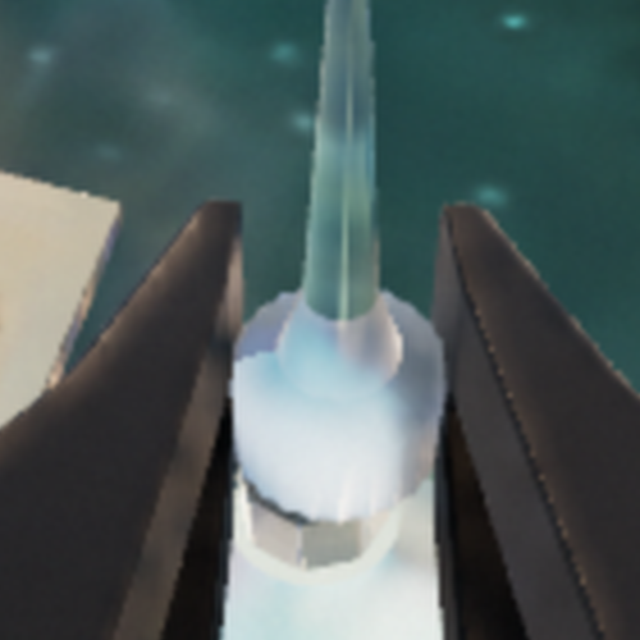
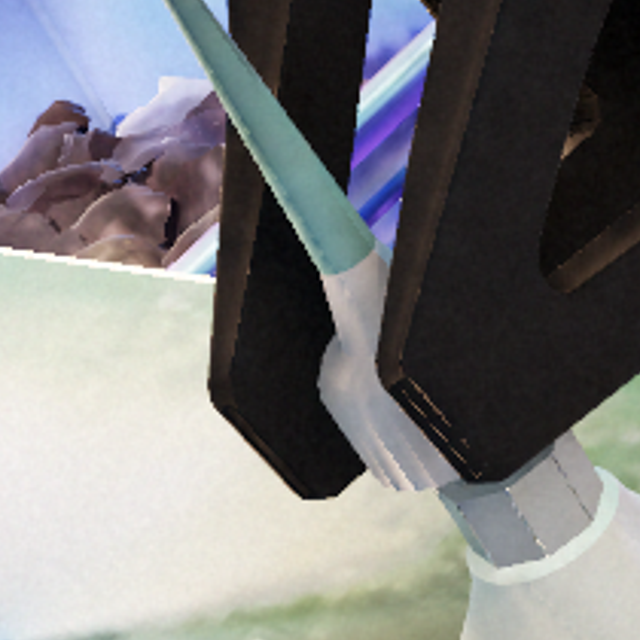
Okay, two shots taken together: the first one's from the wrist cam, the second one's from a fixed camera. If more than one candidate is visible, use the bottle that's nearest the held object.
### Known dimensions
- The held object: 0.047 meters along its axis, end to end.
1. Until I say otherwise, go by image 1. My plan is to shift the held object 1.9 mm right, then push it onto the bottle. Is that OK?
Not yet. That move goes the wrong way. Shift the held object 1.9 mm left. Then push it straight on.
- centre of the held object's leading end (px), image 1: x=336, y=435
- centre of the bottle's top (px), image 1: x=312, y=460
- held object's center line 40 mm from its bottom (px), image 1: x=345, y=63
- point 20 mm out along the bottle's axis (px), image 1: x=309, y=310
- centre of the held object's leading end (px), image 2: x=459, y=426
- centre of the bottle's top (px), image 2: x=496, y=450
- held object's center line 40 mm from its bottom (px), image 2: x=204, y=34
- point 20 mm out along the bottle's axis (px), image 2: x=380, y=263
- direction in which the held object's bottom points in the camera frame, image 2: [0.48, 0.76, 0.43]
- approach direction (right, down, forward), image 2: [0.47, 0.77, 0.44]
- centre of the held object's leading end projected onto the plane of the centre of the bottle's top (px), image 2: x=477, y=454
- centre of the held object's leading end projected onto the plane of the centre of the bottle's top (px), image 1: x=336, y=456

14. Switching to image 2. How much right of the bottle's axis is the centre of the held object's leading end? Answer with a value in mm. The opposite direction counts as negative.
-1.6
